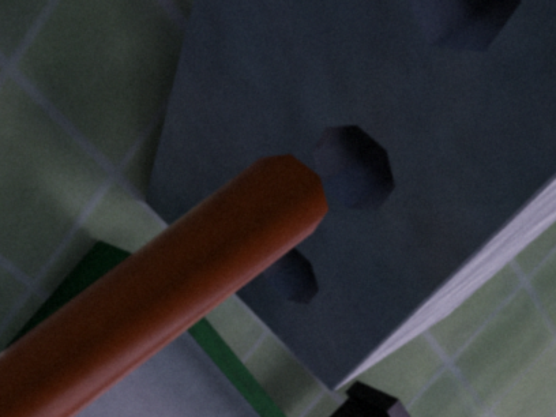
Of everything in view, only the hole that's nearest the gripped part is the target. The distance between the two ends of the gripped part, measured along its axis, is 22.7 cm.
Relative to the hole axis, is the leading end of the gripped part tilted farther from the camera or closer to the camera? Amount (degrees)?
8° farther
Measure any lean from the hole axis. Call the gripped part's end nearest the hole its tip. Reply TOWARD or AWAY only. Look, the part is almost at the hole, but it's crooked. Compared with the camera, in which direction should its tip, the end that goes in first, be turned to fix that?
TOWARD
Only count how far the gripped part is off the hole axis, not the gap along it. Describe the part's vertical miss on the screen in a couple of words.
Too far up
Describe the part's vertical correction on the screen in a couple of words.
Move it down
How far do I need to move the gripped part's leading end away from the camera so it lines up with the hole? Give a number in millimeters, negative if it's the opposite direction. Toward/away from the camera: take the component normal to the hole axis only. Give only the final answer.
11
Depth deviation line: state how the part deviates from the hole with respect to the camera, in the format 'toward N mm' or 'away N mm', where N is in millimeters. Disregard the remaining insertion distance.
toward 11 mm
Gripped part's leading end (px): [287, 194]
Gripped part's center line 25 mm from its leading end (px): [188, 269]
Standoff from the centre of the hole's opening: 21 mm
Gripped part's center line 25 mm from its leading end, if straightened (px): [176, 269]
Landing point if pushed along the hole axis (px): [379, 131]
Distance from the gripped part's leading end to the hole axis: 12 mm
